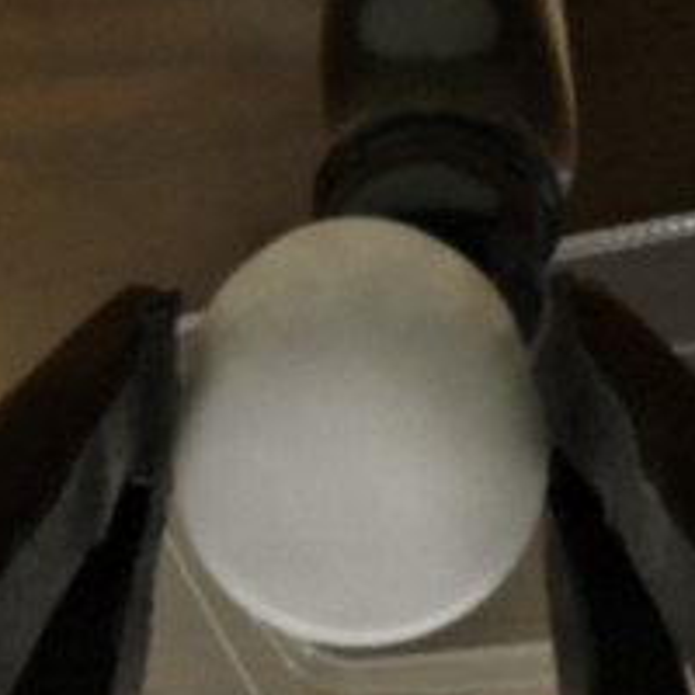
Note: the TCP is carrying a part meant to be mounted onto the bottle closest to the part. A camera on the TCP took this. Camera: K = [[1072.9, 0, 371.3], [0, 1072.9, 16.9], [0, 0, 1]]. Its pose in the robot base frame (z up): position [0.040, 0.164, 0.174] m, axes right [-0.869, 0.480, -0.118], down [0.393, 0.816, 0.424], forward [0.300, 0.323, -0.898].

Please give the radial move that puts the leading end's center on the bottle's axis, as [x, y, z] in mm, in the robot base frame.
[-5.2, 2.8, 0.0]
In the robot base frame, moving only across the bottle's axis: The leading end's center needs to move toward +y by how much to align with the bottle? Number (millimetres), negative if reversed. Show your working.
Move to the right ≈ 5.9 mm, along [-0.82, 0.57, 0.00]
Move away from the viewer ≈ -0.7 mm, along [0.57, 0.82, 0.00]
y: 5.9 × 0.57 + -0.7 × 0.82 = 2.8 mm
Answer: 2.8
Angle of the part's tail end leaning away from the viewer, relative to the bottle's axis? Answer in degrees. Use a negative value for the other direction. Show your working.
If it were straight, the part would be seen about 44° from end-on
It's seen about 20° from end-on
Its tail end leans 44 - 20 = 24° toward the viewer, so its leading end points away from the viewer
Answer: -24
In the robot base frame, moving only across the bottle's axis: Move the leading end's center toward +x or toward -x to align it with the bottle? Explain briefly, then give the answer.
Move to the right ≈ 5.9 mm, along [-0.82, 0.57, 0.00]
Move away from the viewer ≈ -0.7 mm, along [0.57, 0.82, 0.00]
x: 5.9 × -0.82 + -0.7 × 0.57 = -5.2 mm
Answer: -x
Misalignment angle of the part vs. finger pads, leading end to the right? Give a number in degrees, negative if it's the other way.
-1
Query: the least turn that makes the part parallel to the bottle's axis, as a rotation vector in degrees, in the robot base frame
[-16, 18, 0]
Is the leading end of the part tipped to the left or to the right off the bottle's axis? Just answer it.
Left
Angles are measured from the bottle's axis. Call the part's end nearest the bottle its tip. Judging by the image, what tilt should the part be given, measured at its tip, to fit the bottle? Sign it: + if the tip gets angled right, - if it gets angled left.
6°
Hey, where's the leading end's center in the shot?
(356, 365)
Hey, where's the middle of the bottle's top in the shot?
(426, 300)
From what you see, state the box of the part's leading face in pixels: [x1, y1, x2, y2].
[204, 215, 507, 514]
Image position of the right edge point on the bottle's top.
(543, 319)
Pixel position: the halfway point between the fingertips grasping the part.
(357, 334)
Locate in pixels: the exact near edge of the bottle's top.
(442, 204)
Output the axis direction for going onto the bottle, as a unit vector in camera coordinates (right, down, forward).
[0.12, -0.42, 0.90]
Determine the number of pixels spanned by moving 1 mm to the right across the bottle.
9.7
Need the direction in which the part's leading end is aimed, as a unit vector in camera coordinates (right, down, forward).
[-0.03, -0.04, 1.00]
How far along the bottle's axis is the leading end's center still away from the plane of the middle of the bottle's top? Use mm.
10.1 mm
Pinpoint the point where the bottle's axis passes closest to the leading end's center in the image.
(419, 370)
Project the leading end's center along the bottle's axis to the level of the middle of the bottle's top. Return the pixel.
(369, 296)
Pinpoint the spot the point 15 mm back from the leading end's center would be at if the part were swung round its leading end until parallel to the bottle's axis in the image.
(333, 495)
